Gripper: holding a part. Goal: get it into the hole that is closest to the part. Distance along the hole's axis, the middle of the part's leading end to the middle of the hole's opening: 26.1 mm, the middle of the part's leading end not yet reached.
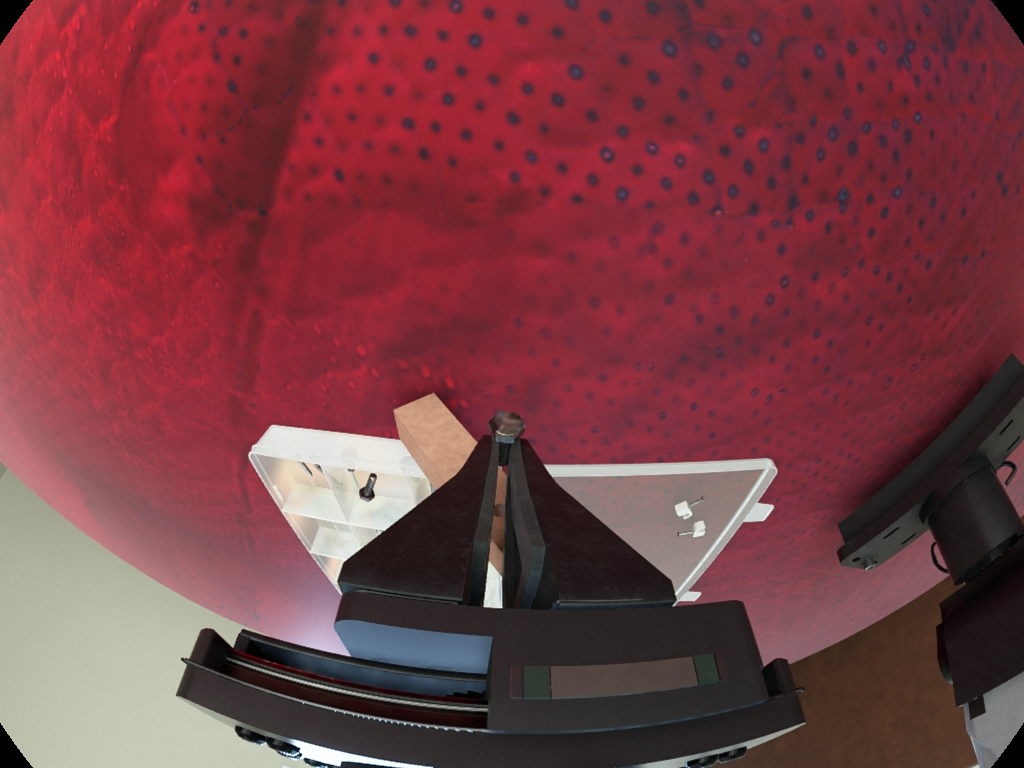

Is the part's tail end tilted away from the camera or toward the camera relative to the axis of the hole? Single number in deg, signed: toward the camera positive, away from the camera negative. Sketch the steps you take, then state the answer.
If it were straight, the part would be seen about 40° from end-on
It's seen about 35° from end-on
Its tail end leans 40 - 35 = 5° toward the camera, so its leading end points away from the camera
Final answer: 5
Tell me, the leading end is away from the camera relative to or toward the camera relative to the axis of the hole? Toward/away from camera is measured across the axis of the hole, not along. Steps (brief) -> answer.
Leading end at (502, 461), hole at (500, 510)
Gap along the axis ≈ 26.1 mm
Pushed straight in, it lands at (501, 505)
Its miss has a component of 5.1 px away from the camera
Scale that way ≈ 2.17 px/mm
Offset = 5.1 / 2.17 = 2.4 mm
Final answer: Away
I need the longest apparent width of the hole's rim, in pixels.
16 px
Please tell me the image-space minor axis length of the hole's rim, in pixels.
14 px
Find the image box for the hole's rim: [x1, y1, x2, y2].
[492, 503, 508, 517]
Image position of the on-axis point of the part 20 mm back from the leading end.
(507, 423)
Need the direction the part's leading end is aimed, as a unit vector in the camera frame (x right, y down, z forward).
[-0.09, 0.70, 0.70]
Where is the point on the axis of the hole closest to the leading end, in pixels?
(500, 467)
